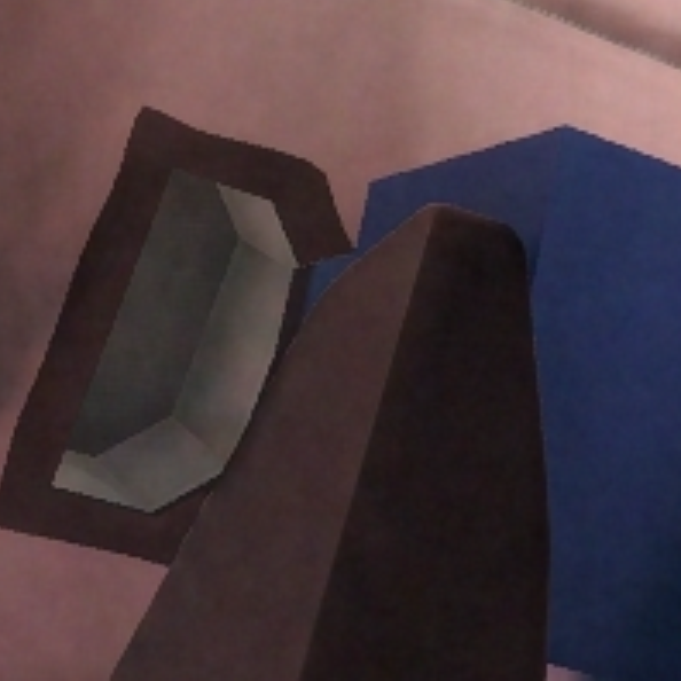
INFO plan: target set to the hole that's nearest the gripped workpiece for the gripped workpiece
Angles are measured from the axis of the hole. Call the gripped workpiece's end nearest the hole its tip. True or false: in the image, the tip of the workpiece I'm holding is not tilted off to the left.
False

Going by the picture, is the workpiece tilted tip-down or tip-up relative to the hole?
tip-down

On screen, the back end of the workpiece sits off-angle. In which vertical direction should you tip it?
Down

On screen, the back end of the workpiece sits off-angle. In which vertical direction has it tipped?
Up
